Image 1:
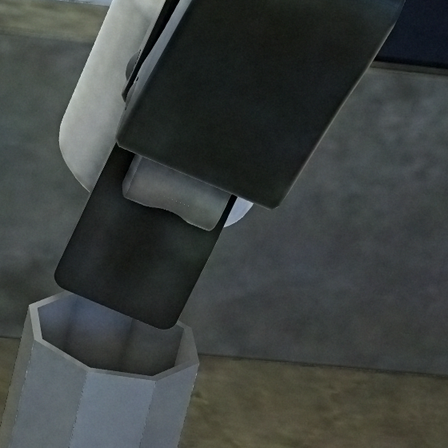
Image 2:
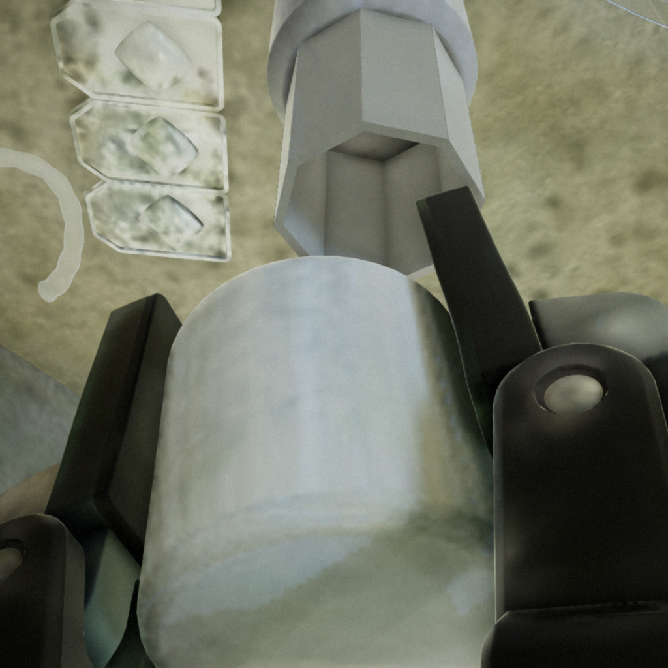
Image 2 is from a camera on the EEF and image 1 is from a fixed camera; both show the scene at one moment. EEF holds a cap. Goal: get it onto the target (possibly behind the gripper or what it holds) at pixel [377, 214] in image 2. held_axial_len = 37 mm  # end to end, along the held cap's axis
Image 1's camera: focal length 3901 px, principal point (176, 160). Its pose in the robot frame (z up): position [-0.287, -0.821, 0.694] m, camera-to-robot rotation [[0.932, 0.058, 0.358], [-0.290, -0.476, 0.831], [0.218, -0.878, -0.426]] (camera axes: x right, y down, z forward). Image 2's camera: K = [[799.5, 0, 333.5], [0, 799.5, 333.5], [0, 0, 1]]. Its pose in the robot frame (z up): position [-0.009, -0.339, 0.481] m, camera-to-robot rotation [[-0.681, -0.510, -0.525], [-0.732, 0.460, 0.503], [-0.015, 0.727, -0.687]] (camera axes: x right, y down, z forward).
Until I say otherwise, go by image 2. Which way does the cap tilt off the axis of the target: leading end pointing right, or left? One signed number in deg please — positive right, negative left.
-4

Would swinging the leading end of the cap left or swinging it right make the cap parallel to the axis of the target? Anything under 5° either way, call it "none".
none

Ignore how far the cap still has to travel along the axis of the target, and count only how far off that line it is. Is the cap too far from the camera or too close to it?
Too far from the camera, by 2.6 mm.

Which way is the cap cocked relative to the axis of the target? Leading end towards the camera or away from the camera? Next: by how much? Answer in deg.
10° away

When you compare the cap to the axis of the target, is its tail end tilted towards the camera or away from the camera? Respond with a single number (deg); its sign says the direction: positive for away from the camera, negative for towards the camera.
-10

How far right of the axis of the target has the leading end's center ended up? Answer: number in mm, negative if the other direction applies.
-7.7

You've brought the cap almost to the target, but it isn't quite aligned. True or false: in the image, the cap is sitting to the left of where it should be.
True

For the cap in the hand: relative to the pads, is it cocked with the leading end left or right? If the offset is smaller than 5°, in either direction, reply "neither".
neither
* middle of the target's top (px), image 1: (113, 333)
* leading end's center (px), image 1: (154, 171)
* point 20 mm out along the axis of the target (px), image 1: (139, 228)
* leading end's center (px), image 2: (317, 369)
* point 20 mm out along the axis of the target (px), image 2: (380, 314)
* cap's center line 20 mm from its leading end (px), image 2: (324, 495)
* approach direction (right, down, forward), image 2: [0.02, -0.73, 0.69]
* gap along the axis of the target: 26.8 mm
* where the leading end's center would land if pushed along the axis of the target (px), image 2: (322, 228)
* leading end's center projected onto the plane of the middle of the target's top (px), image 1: (119, 311)
